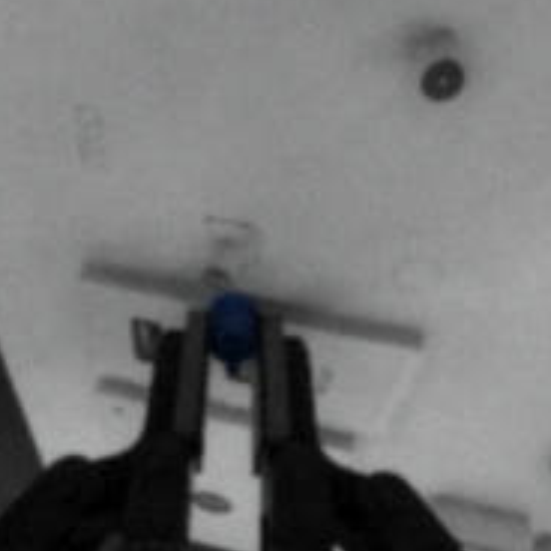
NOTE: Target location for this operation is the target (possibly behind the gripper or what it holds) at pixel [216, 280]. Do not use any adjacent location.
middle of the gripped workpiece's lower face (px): x=233, y=308
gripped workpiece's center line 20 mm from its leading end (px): x=231, y=365
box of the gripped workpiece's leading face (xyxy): [208, 291, 258, 324]
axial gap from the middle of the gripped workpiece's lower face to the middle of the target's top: 5 mm
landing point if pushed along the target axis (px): x=236, y=297
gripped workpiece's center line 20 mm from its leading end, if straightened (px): x=216, y=360
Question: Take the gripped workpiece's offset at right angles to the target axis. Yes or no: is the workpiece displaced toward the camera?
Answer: No
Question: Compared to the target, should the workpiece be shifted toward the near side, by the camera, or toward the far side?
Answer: Toward the near side, 4 mm.
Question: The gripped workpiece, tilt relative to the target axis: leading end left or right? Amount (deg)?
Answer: left, 12.2°
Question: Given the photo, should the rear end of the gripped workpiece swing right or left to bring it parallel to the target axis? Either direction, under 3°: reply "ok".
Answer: left
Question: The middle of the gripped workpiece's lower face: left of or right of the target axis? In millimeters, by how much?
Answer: right, 7 mm
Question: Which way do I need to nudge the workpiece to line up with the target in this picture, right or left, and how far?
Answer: Left, 7 mm
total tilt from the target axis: 12.2°
